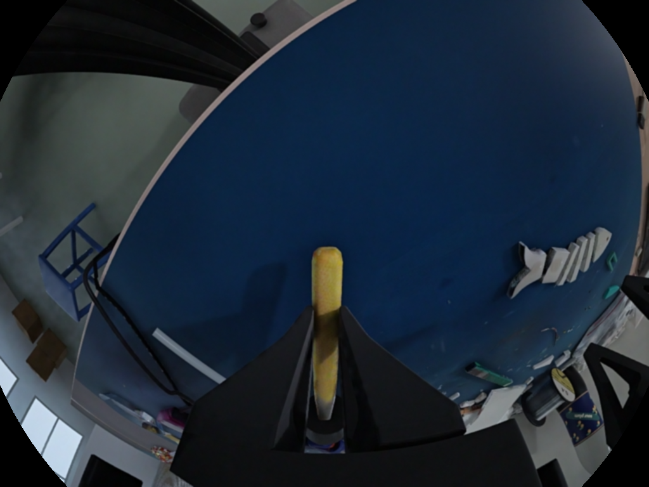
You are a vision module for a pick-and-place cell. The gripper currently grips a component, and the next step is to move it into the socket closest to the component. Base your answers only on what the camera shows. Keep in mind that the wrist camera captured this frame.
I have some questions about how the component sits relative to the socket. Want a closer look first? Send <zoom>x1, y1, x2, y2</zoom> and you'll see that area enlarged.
<zoom>280, 350, 380, 450</zoom>
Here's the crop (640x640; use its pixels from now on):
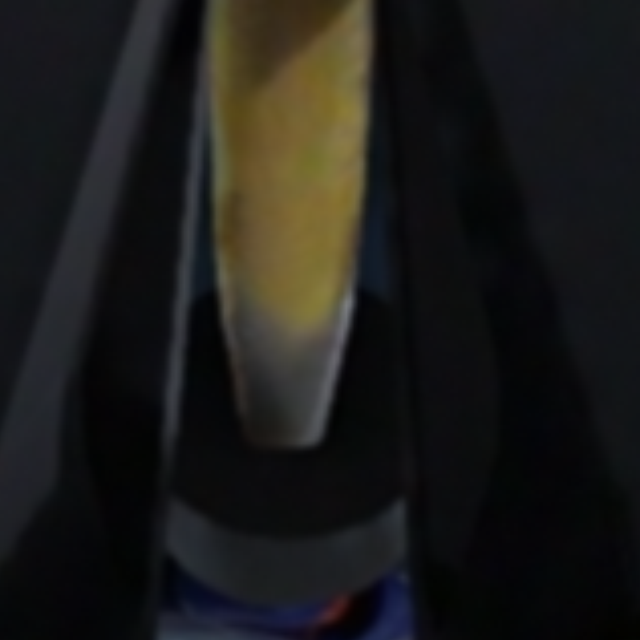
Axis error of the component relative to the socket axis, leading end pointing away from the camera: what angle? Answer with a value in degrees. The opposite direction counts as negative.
-13
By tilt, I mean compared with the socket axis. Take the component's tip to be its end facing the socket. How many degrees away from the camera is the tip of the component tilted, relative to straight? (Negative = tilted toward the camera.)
-13°
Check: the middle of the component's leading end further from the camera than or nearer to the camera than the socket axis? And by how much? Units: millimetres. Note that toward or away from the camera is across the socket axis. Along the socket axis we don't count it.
5 mm nearer
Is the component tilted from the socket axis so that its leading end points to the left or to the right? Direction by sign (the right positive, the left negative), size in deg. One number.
0
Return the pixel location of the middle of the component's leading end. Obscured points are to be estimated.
[283, 433]
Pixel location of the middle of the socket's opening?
[289, 400]
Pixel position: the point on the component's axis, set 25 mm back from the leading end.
[285, 295]
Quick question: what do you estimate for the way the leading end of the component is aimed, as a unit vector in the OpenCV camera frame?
[-0.01, 0.96, 0.27]
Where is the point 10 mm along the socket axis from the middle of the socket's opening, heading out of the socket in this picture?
[290, 366]
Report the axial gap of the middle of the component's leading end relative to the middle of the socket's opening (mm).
2
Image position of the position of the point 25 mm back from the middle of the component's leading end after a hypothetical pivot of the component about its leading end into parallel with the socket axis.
[284, 342]
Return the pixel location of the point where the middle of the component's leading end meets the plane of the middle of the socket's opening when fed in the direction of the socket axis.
[283, 438]
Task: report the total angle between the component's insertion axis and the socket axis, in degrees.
13
